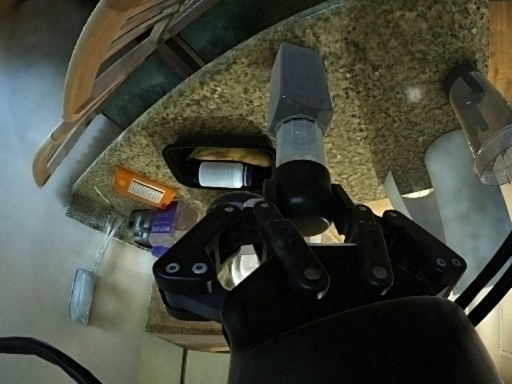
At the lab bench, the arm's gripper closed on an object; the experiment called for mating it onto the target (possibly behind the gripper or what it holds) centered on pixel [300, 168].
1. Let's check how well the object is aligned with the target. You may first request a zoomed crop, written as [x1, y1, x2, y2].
[220, 100, 360, 240]
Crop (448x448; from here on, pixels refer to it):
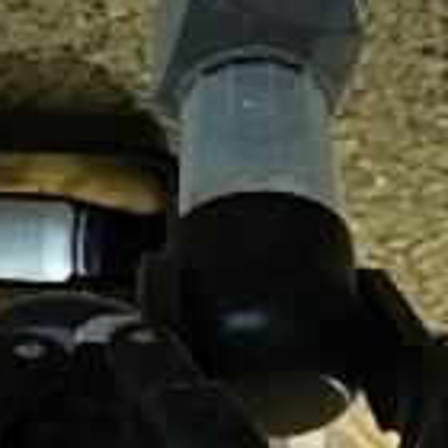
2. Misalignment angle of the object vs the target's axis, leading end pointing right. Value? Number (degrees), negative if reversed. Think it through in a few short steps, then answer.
Leading end at (258, 253)
30 mm back along its center line: (261, 362)
If it were straight, that would be at (259, 366)
The difference has a component of 2.2 px right
At about 4.48 px/mm, that's 2.2 / 4.48 = 0.5 mm
Its back end leans asin(0.5 / 30) = 1° that way, so its leading end points left
Answer: -1
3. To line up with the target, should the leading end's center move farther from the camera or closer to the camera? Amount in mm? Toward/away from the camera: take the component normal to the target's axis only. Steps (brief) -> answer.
Leading end at (258, 253), target at (258, 219)
Gap along the axis ≈ 10.1 mm
Pushed straight on, it lands at (258, 218)
Its miss has a component of 0.8 px closer to the camera
Scale that way ≈ 2.31 px/mm
Offset = 0.8 / 2.31 = 0.3 mm
Answer: farther, 0.3 mm
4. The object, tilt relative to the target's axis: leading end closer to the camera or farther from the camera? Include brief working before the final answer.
Leading end at (258, 253)
30 mm back along its center line: (261, 362)
If it were straight, that would be at (259, 366)
The difference has a component of 3.4 px closer to the camera
At about 1.84 px/mm, that's 3.4 / 1.84 = 1.8 mm
Its back end leans asin(1.8 / 30) = 3° that way, so its leading end points farther from the camera
Answer: farther
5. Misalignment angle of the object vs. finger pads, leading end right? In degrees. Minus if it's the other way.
2
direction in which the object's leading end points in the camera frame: [0.08, -0.84, 0.54]
